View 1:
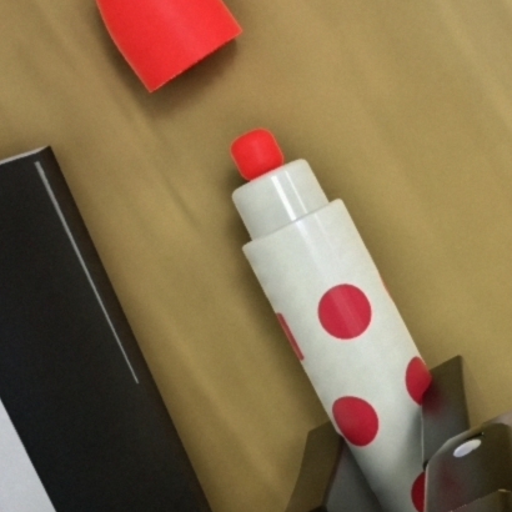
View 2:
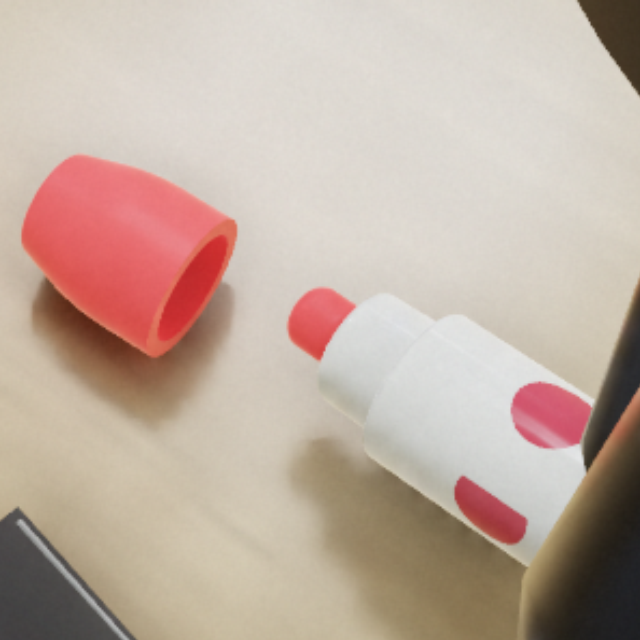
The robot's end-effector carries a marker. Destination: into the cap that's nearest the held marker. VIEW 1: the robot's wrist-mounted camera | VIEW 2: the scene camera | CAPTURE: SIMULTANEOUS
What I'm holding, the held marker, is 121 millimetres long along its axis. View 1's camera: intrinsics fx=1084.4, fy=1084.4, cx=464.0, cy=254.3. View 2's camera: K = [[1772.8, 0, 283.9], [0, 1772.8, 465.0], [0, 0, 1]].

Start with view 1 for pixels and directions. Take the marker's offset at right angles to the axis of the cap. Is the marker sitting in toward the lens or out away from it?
in

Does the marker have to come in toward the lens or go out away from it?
out

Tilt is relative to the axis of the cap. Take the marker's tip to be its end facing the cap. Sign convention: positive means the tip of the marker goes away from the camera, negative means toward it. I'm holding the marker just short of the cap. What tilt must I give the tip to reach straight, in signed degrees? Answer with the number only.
-10

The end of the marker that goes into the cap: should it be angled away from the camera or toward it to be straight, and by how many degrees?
Toward the camera, 10°

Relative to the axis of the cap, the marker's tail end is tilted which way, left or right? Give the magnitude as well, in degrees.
8° left

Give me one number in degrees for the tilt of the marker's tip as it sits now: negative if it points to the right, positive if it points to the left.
-8°
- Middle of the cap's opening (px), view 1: [196, 61]
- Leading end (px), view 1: [246, 134]
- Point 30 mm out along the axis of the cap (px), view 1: [306, 216]
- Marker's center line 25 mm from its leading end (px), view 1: [320, 279]
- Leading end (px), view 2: [301, 308]
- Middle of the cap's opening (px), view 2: [193, 288]
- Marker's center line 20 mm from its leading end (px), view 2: [453, 411]
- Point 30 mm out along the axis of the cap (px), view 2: [426, 433]
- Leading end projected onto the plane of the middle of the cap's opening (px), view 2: [197, 245]
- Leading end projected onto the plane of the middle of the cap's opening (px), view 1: [195, 61]

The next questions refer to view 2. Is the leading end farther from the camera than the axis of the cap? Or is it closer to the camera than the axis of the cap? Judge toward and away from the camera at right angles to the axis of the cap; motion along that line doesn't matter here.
Closer

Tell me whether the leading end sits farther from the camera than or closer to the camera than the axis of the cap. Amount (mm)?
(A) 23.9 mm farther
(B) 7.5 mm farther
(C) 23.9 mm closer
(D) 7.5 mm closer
D

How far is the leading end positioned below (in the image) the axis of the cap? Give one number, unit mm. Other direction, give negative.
-4.2

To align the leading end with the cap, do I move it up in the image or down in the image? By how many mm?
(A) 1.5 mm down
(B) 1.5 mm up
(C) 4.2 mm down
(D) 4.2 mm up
C
